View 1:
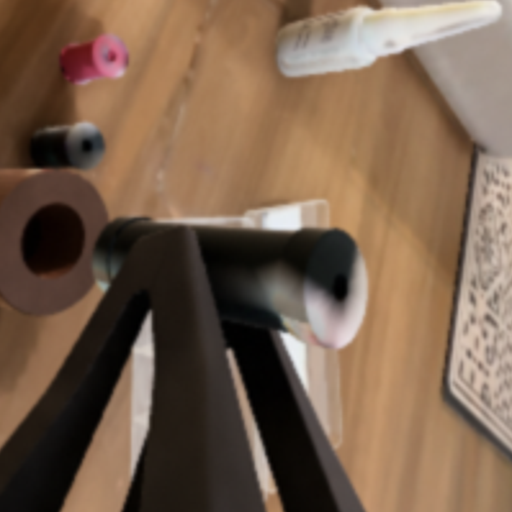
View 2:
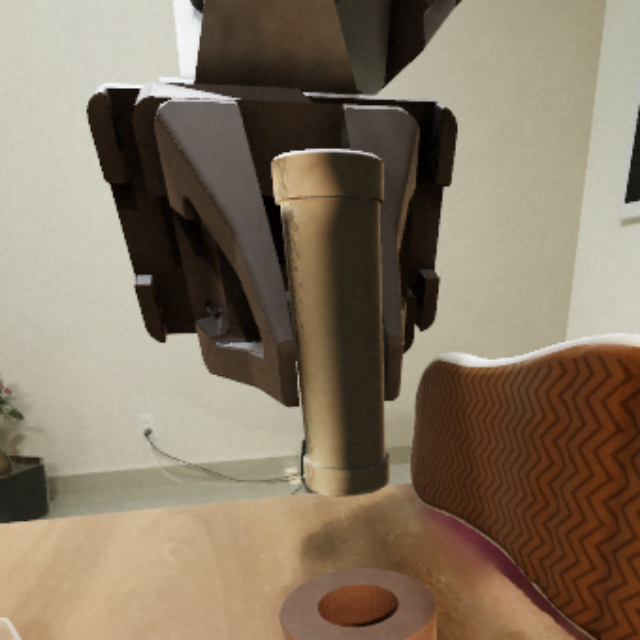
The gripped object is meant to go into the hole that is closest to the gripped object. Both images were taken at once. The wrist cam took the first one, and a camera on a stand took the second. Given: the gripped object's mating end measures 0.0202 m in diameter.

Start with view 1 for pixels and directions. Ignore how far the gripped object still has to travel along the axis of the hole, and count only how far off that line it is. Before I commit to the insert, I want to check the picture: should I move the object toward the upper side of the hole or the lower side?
Move it toward the upper side in the picture.
